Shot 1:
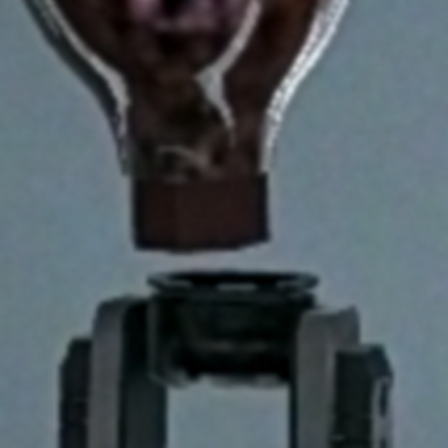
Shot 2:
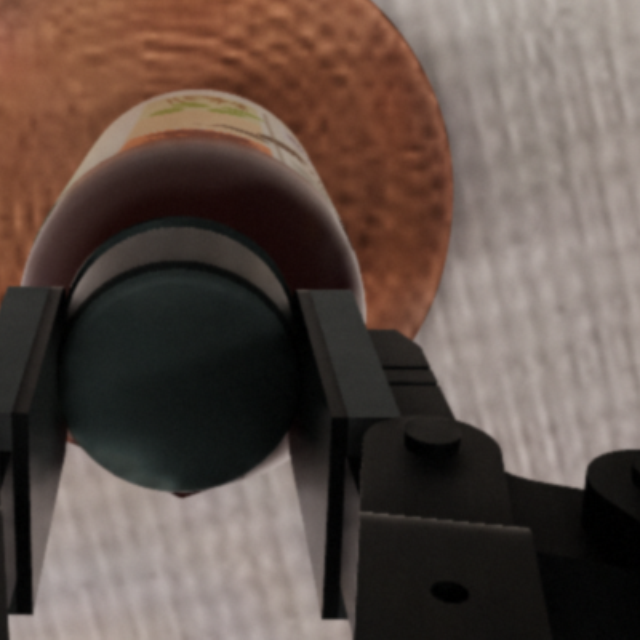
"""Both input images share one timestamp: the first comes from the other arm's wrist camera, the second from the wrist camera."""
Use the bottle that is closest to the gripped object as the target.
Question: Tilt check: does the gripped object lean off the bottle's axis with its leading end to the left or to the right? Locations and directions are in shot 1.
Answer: Right
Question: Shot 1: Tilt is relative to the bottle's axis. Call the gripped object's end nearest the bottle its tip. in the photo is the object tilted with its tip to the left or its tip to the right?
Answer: right
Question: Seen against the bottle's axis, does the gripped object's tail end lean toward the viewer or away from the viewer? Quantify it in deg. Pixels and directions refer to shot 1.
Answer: 6 degrees toward
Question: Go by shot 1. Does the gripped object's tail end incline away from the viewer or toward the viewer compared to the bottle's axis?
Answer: Toward
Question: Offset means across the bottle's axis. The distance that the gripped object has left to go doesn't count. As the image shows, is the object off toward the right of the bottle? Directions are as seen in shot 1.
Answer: Yes
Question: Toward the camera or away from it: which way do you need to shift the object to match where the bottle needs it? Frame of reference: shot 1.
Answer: Toward
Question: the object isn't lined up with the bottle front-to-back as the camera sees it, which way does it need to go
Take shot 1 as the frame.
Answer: forward, toward the camera
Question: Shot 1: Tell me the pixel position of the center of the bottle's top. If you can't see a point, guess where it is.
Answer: x=200, y=240
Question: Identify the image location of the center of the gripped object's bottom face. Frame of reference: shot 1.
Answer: x=233, y=277
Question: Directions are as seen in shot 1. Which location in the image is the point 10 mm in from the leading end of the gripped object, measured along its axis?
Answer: x=232, y=334
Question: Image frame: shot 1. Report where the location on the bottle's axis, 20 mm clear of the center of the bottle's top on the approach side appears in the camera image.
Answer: x=206, y=357
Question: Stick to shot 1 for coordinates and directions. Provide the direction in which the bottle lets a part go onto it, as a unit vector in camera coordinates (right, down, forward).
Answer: [-0.02, -0.98, -0.18]
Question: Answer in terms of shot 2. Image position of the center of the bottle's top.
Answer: x=184, y=414
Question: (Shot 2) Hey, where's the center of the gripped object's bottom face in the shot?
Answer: x=179, y=327
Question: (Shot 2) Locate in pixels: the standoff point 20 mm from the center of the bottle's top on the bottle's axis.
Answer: x=181, y=468
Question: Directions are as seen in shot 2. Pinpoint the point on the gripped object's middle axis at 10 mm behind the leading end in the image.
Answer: x=178, y=357
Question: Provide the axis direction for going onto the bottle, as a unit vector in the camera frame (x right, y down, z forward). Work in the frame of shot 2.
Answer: [0.05, -0.14, 0.99]
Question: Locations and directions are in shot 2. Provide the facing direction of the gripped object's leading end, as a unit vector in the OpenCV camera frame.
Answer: [0.03, -0.26, 0.97]
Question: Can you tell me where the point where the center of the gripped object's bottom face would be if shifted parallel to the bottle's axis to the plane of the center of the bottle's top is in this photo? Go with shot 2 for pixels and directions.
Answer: x=181, y=309
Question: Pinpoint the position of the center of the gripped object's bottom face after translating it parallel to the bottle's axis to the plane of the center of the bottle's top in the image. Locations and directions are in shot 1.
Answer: x=230, y=223
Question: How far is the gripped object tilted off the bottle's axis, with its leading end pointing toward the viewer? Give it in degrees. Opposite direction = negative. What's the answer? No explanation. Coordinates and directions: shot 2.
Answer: 6
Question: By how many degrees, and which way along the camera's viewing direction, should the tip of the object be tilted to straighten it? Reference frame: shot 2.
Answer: 6° away from the camera
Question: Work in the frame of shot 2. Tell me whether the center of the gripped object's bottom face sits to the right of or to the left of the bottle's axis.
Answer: Left
